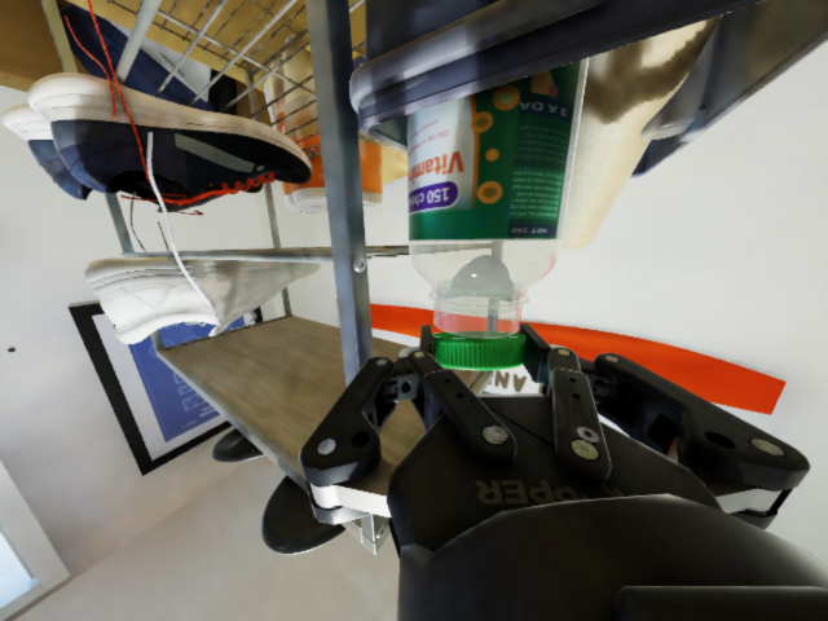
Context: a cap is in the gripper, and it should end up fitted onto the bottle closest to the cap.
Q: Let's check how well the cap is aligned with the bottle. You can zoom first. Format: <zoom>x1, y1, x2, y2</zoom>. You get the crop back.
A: <zoom>390, 230, 570, 410</zoom>
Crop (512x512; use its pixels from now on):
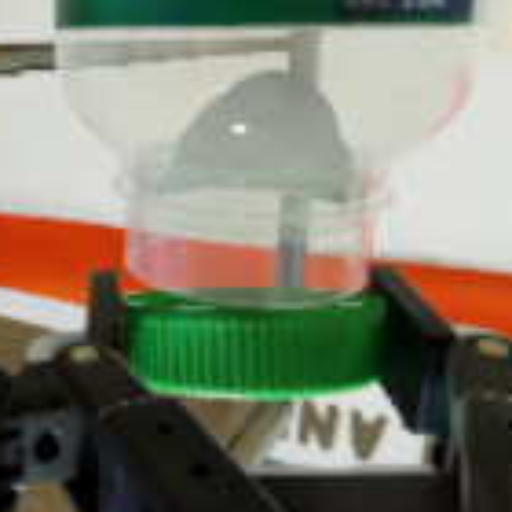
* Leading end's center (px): (240, 296)
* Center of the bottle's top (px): (242, 265)
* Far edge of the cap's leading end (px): (243, 287)
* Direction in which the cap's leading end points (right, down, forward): [-0.02, -1.00, 0.02]
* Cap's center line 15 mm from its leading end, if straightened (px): (236, 357)
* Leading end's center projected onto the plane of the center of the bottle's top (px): (242, 257)

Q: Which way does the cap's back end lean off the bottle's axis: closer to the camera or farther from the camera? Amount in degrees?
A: Closer, 16 degrees

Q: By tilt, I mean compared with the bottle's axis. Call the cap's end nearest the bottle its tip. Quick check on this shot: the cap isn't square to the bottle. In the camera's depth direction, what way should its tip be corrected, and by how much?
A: Toward the camera, 16°

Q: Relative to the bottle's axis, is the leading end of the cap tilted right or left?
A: Left

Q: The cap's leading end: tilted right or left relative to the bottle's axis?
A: Left

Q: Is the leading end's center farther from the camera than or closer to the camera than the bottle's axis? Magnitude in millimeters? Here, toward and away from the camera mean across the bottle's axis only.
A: Can't tell exactly from this view: probably between 4 mm farther and 15 mm farther. I'd look again from closer, or from another side.
